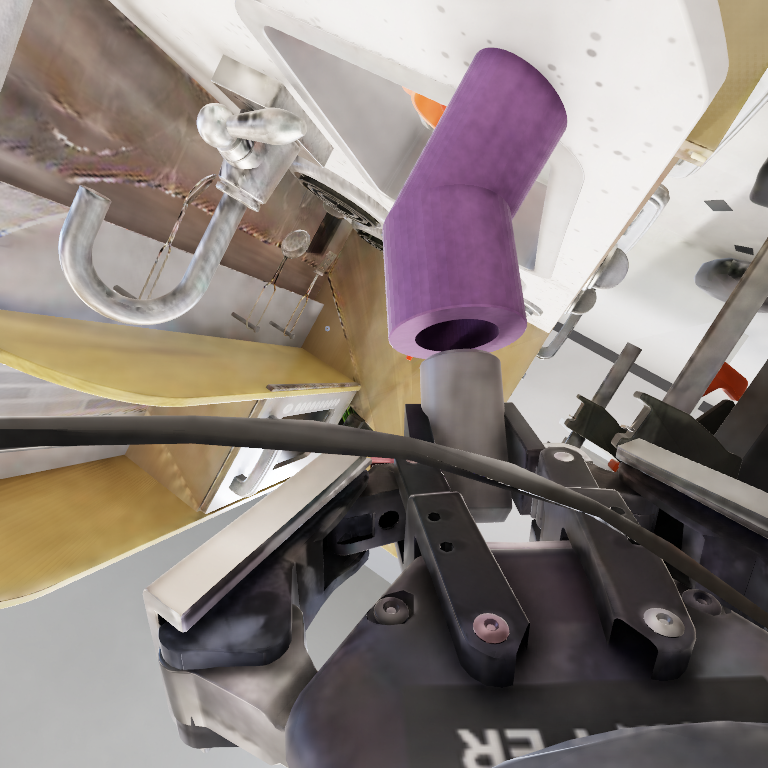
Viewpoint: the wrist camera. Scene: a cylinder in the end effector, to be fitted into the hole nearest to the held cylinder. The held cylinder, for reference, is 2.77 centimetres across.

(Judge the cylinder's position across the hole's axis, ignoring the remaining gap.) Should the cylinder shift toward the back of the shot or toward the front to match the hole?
Toward the front
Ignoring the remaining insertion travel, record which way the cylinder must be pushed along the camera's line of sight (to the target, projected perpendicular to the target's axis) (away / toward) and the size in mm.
Toward, 5.2 mm
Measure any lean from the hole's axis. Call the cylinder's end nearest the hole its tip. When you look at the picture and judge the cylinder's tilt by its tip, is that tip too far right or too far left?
The tip is too far right.
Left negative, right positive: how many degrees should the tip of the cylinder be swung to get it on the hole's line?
-2.4°
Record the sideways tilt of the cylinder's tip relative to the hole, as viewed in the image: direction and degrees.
Right, 2.4°
